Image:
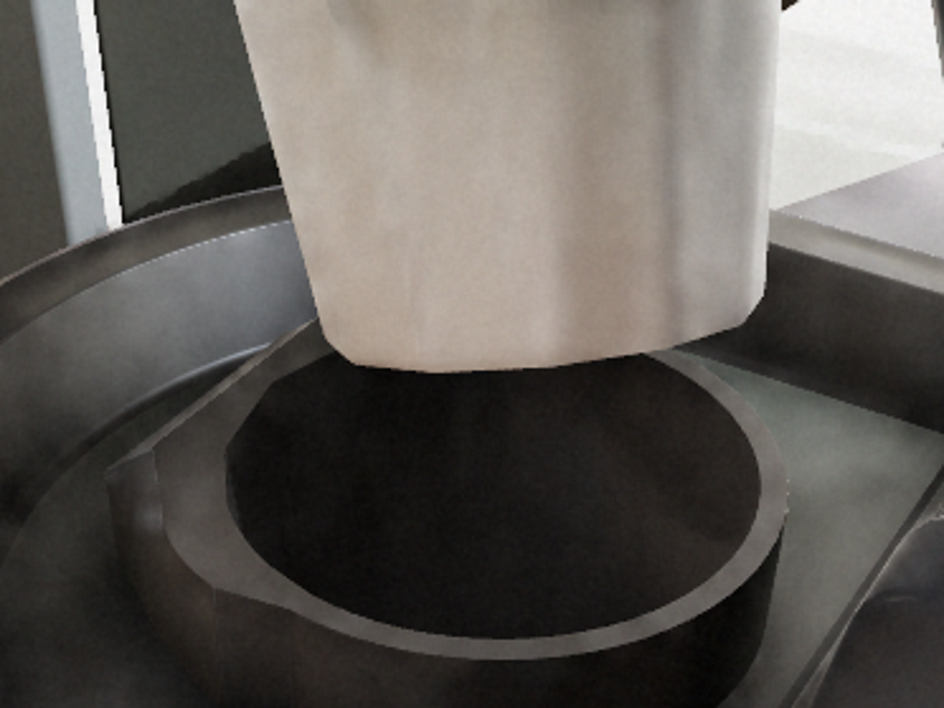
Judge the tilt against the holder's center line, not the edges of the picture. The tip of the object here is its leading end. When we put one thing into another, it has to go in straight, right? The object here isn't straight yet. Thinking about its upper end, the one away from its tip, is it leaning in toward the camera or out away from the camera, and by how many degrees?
Out away from the camera, 20 degrees.
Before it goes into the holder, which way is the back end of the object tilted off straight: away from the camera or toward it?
The back end is tilted 20° away from the camera.
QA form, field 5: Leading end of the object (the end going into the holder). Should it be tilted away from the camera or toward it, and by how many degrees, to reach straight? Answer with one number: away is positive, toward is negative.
20°
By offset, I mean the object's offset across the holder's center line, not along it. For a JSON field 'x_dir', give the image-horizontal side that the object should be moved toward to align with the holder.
left
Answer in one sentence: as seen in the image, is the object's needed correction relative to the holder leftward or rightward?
Its needed correction is leftward.
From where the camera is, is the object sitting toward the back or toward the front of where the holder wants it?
back
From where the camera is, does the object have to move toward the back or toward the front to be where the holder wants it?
front
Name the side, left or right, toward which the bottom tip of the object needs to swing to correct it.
left
